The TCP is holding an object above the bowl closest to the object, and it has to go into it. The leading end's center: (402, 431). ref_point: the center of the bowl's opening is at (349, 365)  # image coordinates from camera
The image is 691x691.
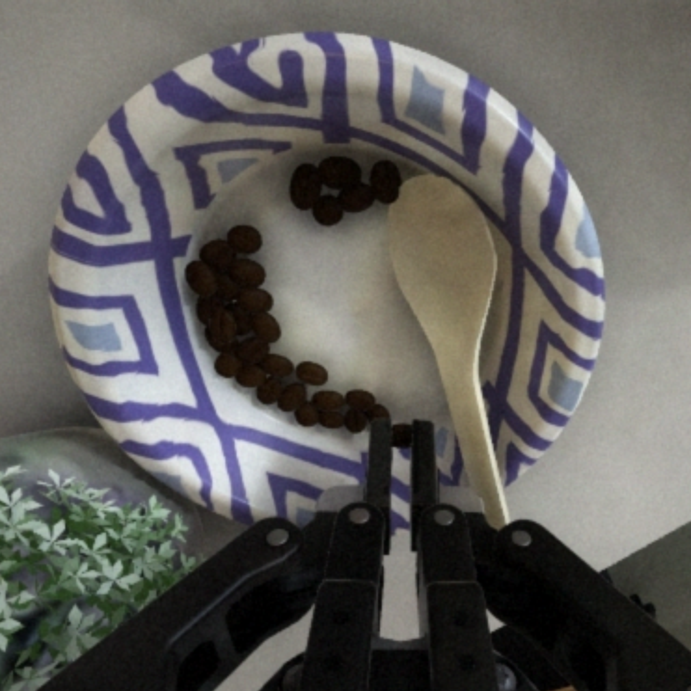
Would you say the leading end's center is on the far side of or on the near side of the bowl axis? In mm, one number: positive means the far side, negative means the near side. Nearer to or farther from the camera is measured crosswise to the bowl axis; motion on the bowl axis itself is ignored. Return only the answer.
24.4
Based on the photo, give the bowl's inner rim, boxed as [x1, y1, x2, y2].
[89, 90, 574, 525]
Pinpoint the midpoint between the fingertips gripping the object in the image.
(402, 442)
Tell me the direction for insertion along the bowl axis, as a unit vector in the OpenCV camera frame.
[-0.13, -0.61, 0.78]
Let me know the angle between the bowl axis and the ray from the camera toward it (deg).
29 deg
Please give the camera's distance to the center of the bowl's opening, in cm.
15.6 cm
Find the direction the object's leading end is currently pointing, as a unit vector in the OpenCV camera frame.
[-0.13, -0.60, 0.79]
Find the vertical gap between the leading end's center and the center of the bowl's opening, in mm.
0.4 mm
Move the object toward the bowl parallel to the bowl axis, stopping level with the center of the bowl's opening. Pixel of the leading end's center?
(402, 431)
